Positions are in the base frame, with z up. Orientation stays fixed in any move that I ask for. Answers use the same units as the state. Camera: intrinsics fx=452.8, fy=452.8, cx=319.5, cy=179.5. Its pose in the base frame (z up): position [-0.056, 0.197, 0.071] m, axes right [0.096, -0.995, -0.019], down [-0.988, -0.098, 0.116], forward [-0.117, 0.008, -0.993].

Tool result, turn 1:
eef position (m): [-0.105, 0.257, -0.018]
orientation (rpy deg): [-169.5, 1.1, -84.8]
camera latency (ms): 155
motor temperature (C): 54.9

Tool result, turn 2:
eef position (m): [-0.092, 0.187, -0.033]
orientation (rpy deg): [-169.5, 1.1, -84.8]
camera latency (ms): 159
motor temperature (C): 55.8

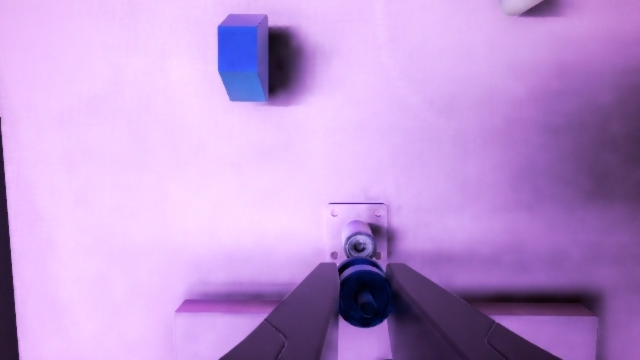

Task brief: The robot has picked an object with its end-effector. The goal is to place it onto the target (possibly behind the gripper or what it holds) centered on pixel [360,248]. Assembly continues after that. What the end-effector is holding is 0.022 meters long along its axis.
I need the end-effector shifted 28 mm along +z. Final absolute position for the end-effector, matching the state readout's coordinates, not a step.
[-0.092, 0.187, -0.005]
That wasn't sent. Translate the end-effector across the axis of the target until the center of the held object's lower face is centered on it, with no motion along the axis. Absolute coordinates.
[-0.084, 0.187, -0.033]
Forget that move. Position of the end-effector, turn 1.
[-0.105, 0.257, -0.018]
